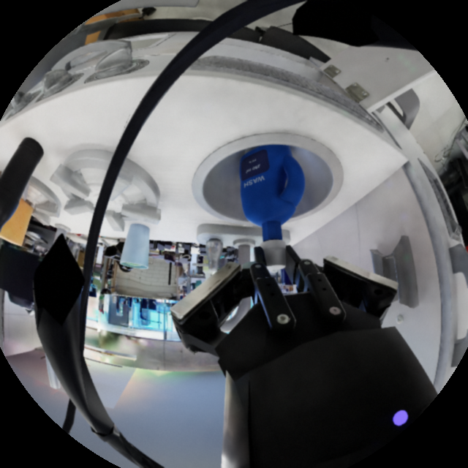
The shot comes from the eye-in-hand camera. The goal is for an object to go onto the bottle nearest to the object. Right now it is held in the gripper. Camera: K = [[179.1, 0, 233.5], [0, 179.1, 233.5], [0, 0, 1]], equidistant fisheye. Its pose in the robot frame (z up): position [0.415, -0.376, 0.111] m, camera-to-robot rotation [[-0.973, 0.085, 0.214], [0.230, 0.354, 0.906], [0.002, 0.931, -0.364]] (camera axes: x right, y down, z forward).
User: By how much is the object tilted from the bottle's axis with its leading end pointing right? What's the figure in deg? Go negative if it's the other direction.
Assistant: -1
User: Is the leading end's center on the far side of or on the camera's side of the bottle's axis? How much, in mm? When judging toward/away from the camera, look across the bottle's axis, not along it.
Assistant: Hard to tell from this view: somewhere between 10.0 mm to the camera's side and 3.0 mm to the far side. I'd look again from closer, or from another side.
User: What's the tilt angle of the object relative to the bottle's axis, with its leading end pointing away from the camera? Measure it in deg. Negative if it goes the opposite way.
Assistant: 2
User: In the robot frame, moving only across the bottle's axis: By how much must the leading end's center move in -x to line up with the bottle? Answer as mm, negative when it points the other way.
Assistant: 0.4
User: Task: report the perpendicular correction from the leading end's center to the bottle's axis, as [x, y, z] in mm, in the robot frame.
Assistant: [-0.4, 2.2, 0.0]
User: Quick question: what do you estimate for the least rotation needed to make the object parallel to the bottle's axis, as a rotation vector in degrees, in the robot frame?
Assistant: [-2, 1, 0]
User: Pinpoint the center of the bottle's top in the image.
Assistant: [272, 241]
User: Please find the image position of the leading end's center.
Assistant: [272, 244]
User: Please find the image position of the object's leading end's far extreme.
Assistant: [272, 248]
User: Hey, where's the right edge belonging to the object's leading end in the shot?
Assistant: [285, 243]
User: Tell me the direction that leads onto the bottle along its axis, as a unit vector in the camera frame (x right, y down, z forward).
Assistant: [0.00, -0.93, 0.36]
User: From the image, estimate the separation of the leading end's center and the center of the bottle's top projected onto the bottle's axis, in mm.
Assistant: 3.3
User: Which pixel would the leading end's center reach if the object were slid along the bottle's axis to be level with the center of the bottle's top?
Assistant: [272, 241]
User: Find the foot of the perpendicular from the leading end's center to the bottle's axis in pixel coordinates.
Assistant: [273, 245]
